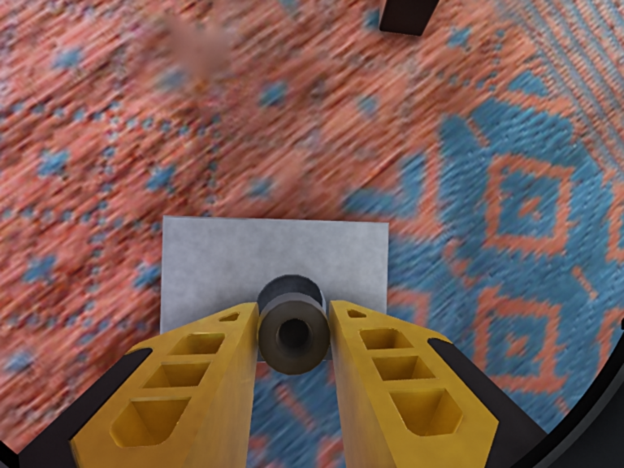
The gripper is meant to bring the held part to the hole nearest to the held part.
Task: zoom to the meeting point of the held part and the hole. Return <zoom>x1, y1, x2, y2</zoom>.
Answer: <zoom>200, 240, 390, 430</zoom>
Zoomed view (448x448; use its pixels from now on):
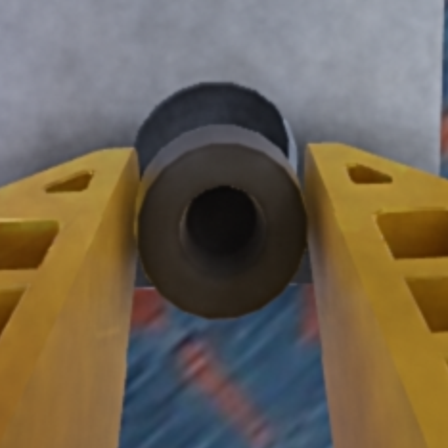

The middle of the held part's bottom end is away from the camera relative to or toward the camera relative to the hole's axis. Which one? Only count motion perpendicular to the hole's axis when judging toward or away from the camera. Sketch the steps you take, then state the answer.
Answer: Leading end at x=219, y=208, hole at x=215, y=165
Gap along the axis ≈ 3.0 mm
Pushed straight in, it lands at x=218, y=201
Its miss has a component of 36.5 px away from the camera
Scale that way ≈ 6.3 px/mm
Offset = 36.5 / 6.3 = 5.8 mm
So: away

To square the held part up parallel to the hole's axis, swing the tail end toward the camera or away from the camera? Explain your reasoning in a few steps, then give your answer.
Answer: If it were straight, the held part would be seen about 19° from end-on
It's seen about 13° from end-on
Its tail end leans 19 - 13 = 6° toward the camera, so its leading end points away from the camera
So: away
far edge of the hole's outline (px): x=230, y=246
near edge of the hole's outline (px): x=199, y=82
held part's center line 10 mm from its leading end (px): x=222, y=225
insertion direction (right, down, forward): [-0.12, -0.01, 0.99]
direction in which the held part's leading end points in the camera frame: [-0.11, 0.09, 0.99]
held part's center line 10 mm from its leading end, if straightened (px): x=223, y=231
